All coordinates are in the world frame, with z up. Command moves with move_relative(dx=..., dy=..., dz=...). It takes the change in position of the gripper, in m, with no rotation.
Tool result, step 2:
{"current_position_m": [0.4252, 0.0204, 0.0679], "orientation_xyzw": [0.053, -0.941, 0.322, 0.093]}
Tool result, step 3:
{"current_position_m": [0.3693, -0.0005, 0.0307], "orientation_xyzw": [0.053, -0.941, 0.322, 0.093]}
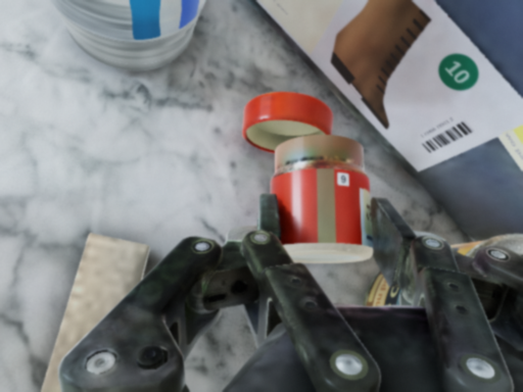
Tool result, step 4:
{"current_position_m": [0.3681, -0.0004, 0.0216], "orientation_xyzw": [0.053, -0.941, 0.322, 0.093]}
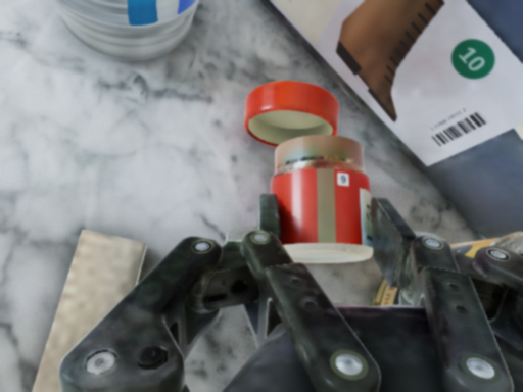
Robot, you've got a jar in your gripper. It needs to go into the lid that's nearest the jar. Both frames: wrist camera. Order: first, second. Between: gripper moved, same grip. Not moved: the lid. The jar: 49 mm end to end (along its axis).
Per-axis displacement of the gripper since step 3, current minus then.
[-0.0012, 0.0001, -0.0091]

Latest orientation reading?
[0.053, -0.941, 0.322, 0.093]

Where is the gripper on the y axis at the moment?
-0.0004 m
